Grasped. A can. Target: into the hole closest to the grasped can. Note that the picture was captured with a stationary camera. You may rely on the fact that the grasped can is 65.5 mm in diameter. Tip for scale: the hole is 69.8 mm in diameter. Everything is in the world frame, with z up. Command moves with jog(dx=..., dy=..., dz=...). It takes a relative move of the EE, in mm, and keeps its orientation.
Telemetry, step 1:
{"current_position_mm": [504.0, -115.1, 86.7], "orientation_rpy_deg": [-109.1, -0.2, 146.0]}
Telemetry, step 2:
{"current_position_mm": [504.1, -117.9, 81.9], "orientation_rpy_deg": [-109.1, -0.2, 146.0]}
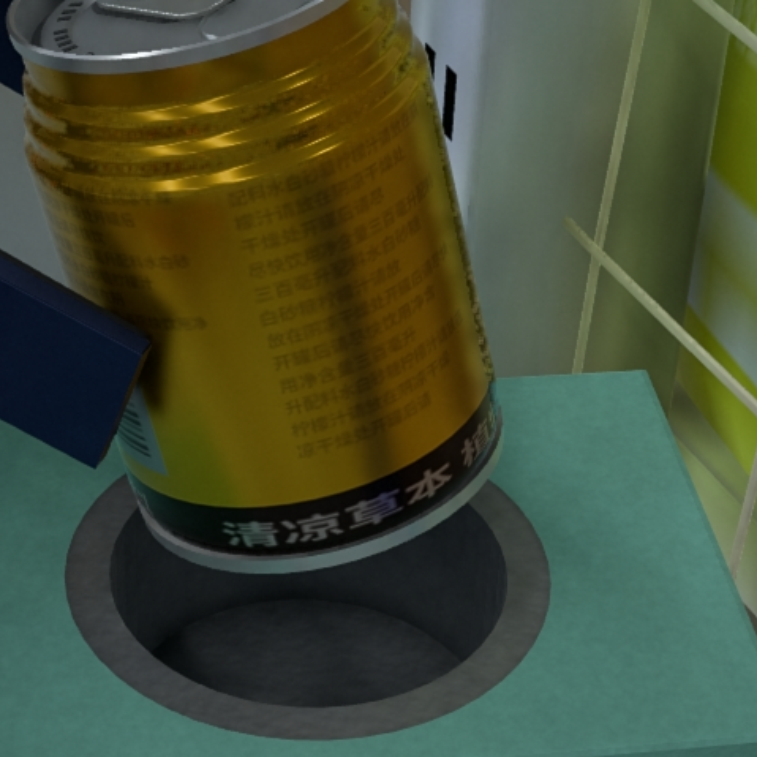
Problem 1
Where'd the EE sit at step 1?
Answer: [504.0, -115.1, 86.7]
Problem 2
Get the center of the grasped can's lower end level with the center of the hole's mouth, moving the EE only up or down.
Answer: jog(dx=0.0, dy=0.0, dz=-16.9)
